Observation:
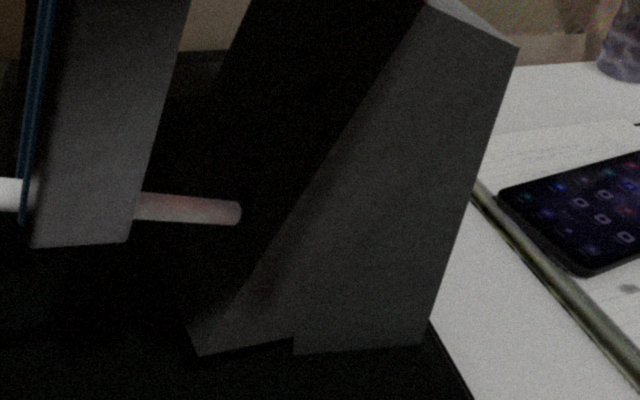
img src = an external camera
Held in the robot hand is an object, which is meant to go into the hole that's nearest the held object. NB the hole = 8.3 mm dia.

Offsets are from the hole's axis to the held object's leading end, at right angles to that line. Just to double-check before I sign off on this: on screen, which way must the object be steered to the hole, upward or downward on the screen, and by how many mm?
Upward, 2 mm

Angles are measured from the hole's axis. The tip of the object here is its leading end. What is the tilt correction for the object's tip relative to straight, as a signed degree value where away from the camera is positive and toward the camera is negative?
-3°

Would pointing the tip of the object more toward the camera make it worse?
No

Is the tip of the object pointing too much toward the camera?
No

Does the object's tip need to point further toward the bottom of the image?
No

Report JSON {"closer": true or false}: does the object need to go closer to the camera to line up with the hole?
{"closer": true}

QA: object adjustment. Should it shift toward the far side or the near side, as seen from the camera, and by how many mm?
Near side, 1 mm
